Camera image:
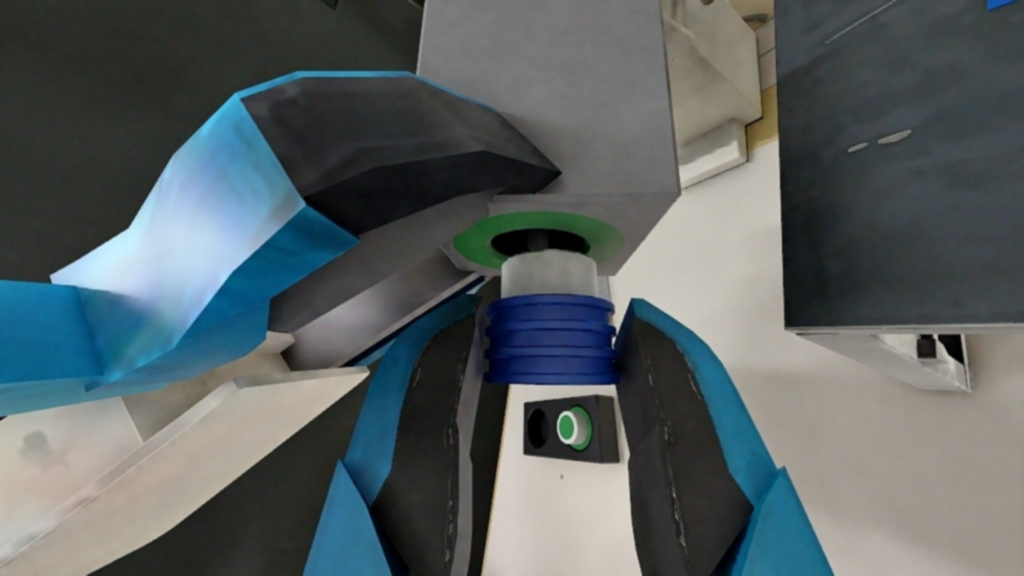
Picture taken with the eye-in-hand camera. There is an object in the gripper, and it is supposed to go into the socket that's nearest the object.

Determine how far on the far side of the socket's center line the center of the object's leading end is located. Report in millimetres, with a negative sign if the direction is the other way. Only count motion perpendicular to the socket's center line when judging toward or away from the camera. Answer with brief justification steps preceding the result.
Leading end at (548, 265), socket at (536, 249)
Gap along the axis ≈ 5.8 mm
Pushed straight in, it lands at (548, 249)
Its miss has a component of 0.4 px away from the camera
Scale that way ≈ 1.0 px/mm
Offset = 0.4 / 1.0 = 0.4 mm
Answer: +0.4

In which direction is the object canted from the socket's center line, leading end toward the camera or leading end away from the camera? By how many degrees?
1 deg away

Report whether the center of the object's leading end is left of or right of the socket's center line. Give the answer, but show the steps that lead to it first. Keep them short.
Leading end at (548, 265), socket at (536, 249)
Gap along the axis ≈ 5.8 mm
Pushed straight in, it lands at (548, 249)
Its miss has a component of 11.3 px right
Scale that way ≈ 2.87 px/mm
Offset = 11.3 / 2.87 = 3.9 mm
Answer: right

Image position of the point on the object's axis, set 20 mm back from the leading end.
(549, 322)

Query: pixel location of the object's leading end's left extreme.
(502, 266)

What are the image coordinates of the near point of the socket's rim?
(535, 228)

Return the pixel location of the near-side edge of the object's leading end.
(549, 248)

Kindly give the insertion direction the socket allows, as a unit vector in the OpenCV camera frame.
[0.02, -0.97, 0.23]

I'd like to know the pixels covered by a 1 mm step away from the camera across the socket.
1.0

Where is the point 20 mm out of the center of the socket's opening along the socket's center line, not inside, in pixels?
(536, 305)

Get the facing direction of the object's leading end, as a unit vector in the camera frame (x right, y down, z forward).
[0.01, -0.97, 0.25]
